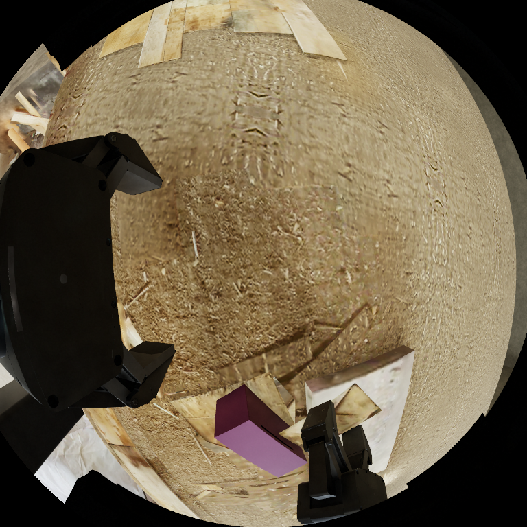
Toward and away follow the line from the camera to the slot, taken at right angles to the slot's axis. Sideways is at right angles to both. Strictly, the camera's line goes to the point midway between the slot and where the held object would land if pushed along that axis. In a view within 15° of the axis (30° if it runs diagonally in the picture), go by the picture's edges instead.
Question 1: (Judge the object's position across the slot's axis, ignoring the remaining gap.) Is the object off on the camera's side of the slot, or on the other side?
the other side

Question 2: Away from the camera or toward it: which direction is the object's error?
Away from the camera.

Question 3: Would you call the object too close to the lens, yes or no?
No

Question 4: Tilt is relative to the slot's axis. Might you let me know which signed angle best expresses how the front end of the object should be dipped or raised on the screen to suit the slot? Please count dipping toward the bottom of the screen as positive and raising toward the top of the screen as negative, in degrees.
+5.0°

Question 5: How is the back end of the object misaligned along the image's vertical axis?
Tilted down

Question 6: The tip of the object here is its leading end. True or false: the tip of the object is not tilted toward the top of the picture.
False

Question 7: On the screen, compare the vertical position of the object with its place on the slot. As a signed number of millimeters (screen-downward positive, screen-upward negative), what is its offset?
+13.4 mm

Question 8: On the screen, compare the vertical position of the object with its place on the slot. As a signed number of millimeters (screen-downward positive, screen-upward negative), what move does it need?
-13.4 mm

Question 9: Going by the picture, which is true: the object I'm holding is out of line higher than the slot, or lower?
lower

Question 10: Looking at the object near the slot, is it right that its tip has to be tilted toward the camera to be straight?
Yes

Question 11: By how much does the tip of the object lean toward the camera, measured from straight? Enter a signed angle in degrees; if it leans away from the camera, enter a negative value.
-10.5°

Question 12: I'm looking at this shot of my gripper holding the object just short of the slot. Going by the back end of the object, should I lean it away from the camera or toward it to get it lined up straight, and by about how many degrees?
Away from the camera, 10.5°
